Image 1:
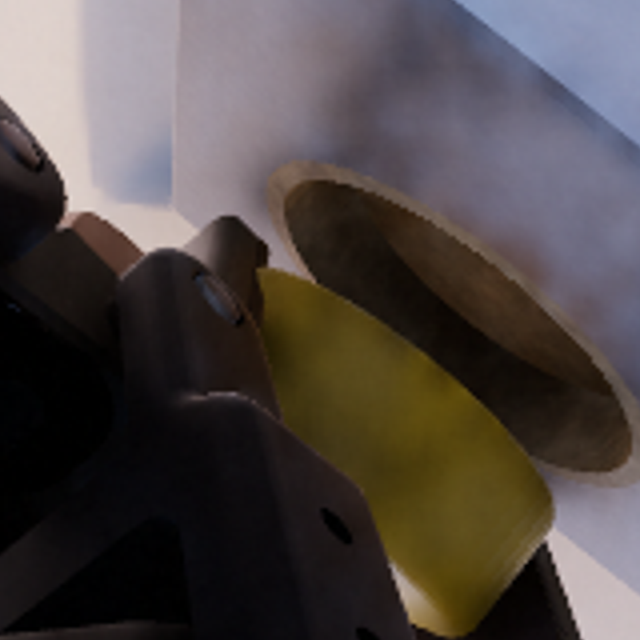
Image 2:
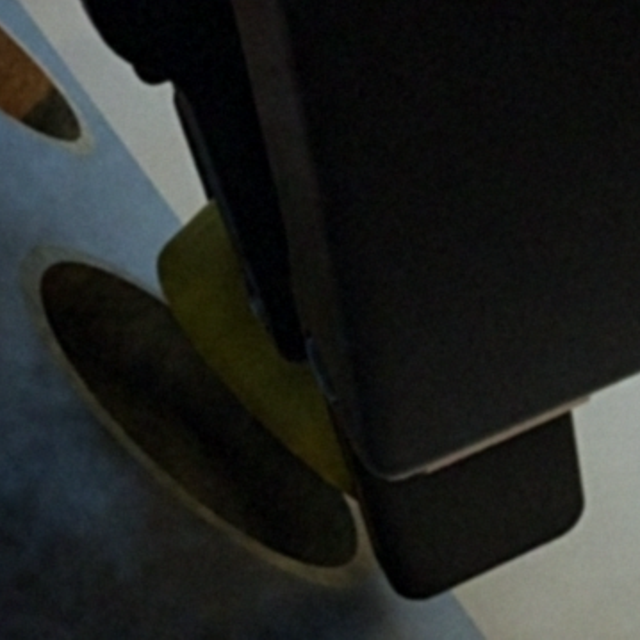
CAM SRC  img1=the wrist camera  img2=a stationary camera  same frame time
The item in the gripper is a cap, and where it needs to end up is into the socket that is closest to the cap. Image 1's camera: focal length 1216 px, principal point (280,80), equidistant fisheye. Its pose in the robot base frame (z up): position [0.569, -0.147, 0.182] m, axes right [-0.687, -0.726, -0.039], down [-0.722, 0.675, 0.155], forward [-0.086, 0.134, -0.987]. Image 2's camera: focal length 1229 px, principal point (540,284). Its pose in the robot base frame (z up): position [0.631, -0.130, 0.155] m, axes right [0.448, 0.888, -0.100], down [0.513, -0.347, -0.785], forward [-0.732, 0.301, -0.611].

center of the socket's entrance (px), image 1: (449,336)
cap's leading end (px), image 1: (398,398)
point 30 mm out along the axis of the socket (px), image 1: (249,570)
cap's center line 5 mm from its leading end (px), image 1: (368,433)
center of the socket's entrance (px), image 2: (209,409)
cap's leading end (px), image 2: (295,390)
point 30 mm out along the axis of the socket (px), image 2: (417,208)
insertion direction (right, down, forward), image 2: [-0.72, 0.69, 0.04]
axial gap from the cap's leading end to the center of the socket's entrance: 6 mm
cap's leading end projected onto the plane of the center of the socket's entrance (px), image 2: (258,426)
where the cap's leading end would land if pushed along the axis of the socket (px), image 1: (432,357)

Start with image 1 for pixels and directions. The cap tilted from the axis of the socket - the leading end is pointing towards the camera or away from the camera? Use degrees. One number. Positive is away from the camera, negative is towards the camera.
-0.3

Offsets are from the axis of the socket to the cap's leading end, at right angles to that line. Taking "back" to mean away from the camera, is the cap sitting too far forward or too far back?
too far back

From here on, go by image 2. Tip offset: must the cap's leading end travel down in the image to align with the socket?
no
